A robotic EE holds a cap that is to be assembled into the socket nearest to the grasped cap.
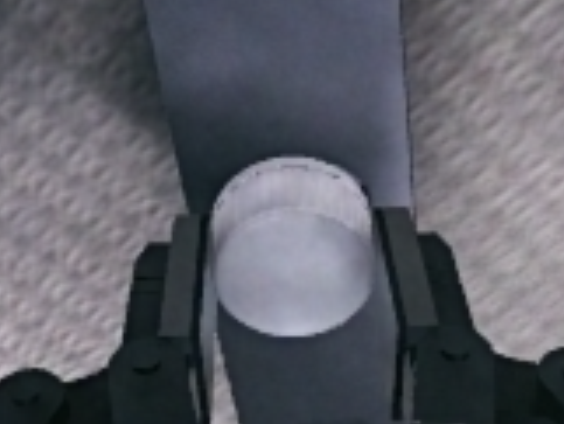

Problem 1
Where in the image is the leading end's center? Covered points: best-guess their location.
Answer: (291, 223)

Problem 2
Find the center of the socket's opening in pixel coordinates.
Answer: (300, 224)

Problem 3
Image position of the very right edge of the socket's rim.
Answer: (376, 218)

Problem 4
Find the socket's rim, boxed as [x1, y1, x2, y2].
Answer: [224, 159, 375, 283]

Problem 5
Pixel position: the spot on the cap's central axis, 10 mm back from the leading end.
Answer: (292, 252)

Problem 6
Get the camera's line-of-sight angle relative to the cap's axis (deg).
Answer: 35

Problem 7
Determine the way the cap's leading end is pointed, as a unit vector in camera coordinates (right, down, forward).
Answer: [-0.07, -0.63, 0.77]

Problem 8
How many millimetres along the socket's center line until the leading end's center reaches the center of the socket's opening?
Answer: 9.5 mm

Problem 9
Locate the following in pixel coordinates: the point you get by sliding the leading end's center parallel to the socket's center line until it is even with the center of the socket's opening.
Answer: (289, 197)

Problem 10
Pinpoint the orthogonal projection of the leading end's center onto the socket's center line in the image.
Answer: (302, 250)

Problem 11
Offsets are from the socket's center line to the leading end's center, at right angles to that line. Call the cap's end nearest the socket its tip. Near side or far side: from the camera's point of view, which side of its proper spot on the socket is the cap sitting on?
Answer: Near side

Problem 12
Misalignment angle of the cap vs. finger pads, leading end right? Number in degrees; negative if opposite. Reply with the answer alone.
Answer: 0

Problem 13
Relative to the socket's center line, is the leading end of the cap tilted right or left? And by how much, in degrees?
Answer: 1 degree right
